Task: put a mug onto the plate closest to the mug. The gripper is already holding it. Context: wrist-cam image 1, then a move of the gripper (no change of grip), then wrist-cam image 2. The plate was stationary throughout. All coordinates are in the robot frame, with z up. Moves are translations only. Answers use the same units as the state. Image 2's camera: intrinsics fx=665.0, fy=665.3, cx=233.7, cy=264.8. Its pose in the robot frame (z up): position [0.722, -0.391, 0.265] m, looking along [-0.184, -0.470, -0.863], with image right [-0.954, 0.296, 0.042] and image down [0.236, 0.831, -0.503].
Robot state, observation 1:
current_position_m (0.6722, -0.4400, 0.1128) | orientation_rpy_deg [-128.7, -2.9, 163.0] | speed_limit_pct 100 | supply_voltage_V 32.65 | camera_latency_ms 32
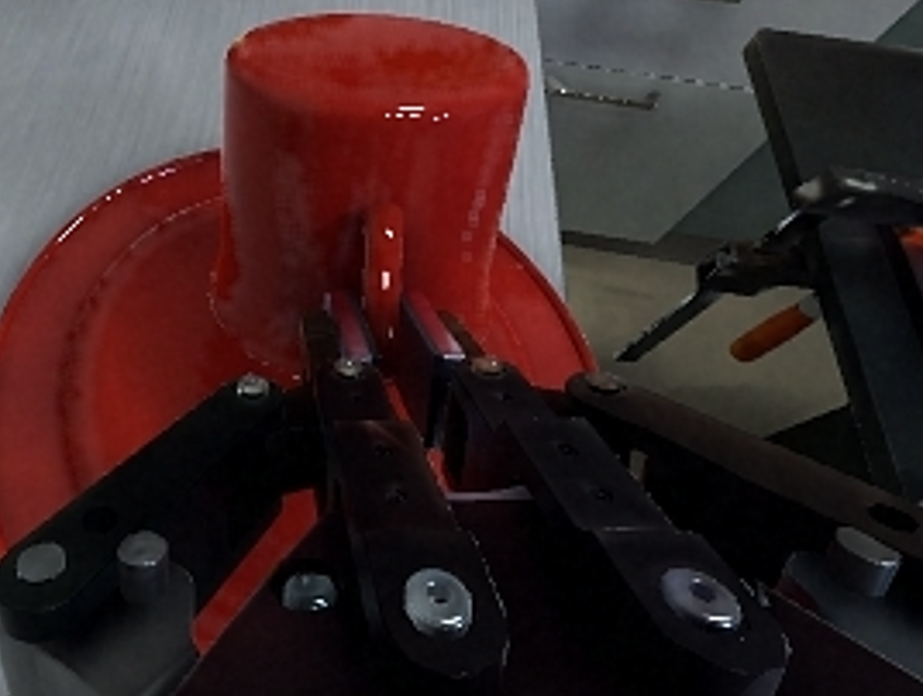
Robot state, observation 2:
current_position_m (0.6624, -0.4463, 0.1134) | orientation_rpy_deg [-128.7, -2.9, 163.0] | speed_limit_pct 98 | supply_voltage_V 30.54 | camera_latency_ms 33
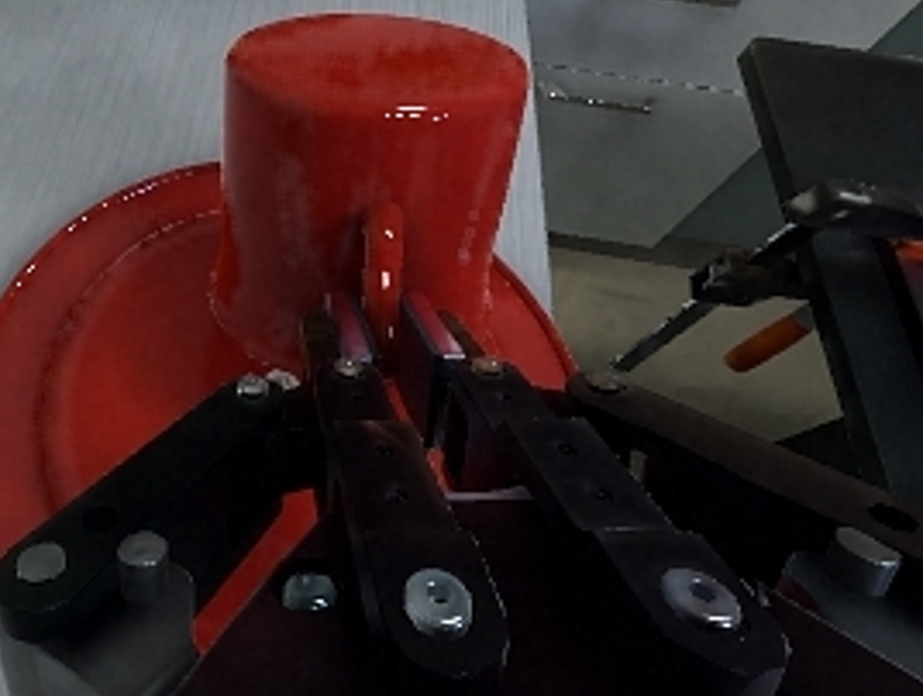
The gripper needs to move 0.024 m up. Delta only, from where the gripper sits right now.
(0.0000, 0.0000, 0.0240)
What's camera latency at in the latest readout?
33 ms
